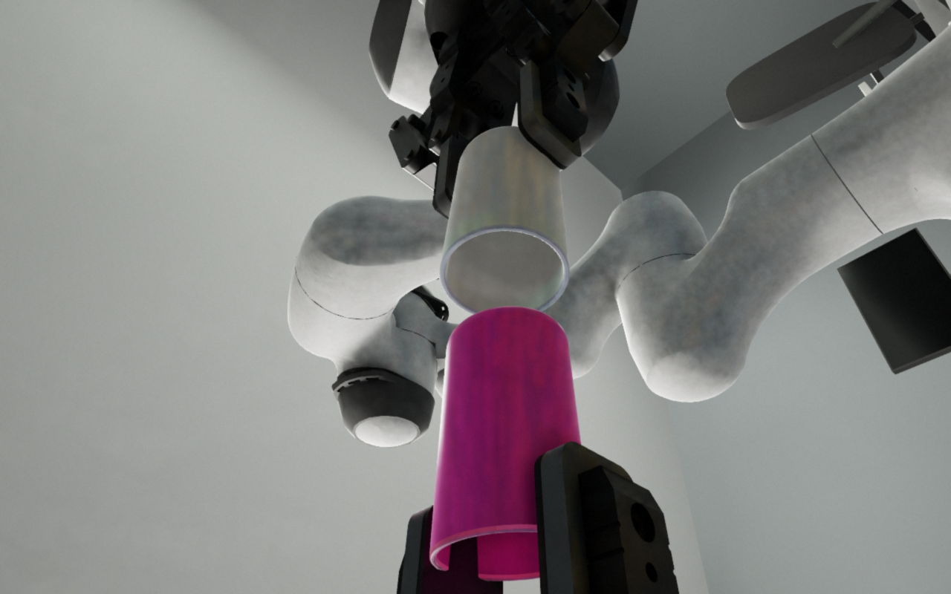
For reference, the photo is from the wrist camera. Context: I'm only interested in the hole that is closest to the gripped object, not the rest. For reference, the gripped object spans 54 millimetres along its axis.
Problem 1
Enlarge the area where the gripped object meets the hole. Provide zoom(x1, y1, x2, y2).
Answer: zoom(280, 74, 800, 594)
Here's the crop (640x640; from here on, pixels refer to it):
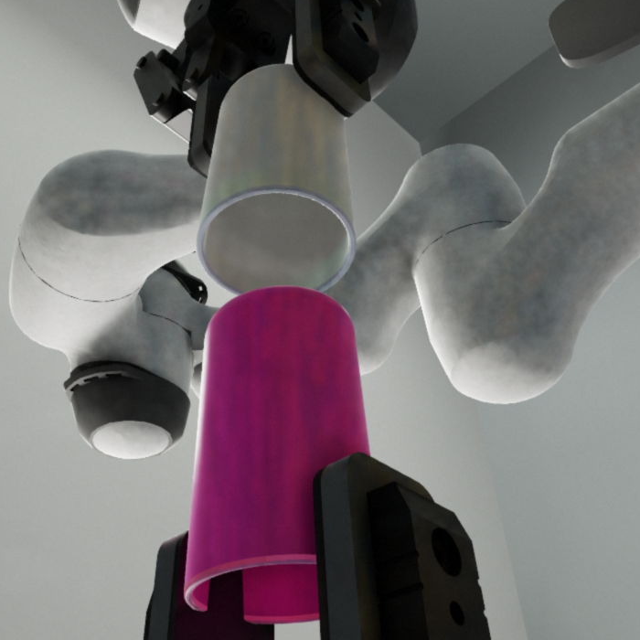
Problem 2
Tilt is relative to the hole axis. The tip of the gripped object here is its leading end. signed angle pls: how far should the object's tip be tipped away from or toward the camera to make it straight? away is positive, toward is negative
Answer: +5°
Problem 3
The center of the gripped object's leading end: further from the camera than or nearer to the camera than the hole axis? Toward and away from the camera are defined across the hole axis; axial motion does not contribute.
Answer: Nearer
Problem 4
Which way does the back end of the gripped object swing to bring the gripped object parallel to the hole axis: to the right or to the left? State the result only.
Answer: Left
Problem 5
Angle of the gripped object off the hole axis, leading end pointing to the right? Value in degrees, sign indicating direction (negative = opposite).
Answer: -3
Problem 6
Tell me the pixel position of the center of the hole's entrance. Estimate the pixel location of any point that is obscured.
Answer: [275, 250]
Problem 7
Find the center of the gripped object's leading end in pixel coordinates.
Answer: [278, 321]
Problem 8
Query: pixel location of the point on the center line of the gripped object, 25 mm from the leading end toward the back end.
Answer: [287, 433]
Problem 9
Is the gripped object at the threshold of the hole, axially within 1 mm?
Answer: No
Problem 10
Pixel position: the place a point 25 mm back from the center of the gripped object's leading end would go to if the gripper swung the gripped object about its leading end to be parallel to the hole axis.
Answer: [280, 427]
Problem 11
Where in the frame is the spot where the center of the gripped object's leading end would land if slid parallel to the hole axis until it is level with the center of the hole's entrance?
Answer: [277, 245]
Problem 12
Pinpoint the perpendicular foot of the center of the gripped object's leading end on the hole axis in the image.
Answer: [276, 326]
